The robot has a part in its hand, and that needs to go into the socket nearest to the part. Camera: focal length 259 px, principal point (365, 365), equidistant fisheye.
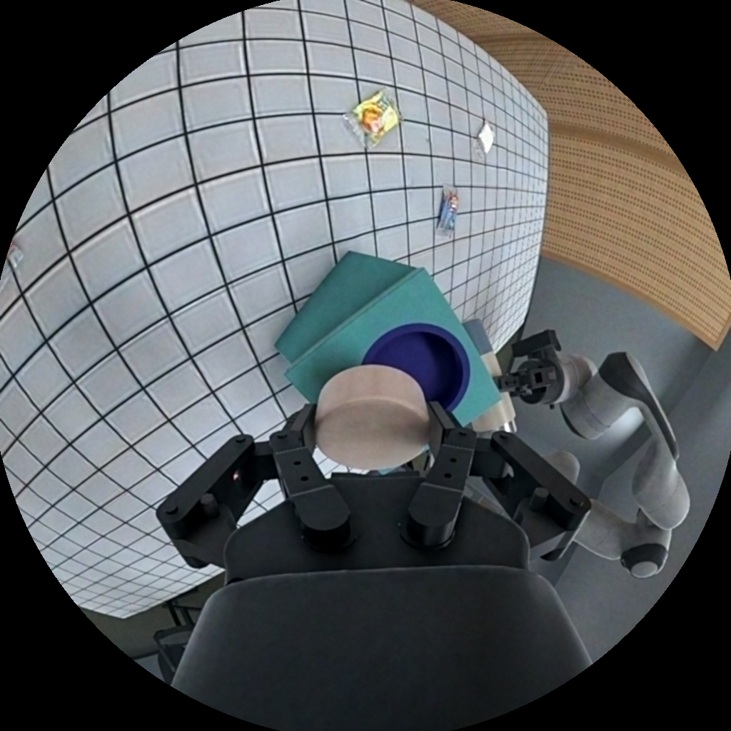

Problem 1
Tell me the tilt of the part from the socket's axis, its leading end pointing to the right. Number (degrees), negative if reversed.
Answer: +4

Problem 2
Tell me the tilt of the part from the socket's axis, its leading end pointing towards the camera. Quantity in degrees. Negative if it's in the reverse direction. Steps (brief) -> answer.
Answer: Leading end at (371, 407)
20 mm back along its center line: (372, 432)
If it were straight, that would be at (372, 425)
The difference has a component of 8.1 px further from the camera
At about 1.52 px/mm, that's 8.1 / 1.52 = 5.3 mm
Its back end leans asin(5.3 / 20) = 15° that way, so its leading end points nearer to the camera
=> +15

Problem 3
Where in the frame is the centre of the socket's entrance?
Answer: (416, 380)

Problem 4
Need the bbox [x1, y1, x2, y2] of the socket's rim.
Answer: [366, 331, 463, 422]

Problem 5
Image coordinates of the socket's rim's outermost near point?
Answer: (405, 333)

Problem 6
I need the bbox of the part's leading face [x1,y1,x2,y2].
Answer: [318, 364, 423, 438]

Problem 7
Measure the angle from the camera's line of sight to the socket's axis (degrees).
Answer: 26°

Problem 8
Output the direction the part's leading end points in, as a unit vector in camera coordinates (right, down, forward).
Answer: [-0.01, -0.59, 0.80]

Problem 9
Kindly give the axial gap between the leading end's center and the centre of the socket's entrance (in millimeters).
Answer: 21.0 mm

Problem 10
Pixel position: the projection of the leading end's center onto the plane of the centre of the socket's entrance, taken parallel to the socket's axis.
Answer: (370, 391)
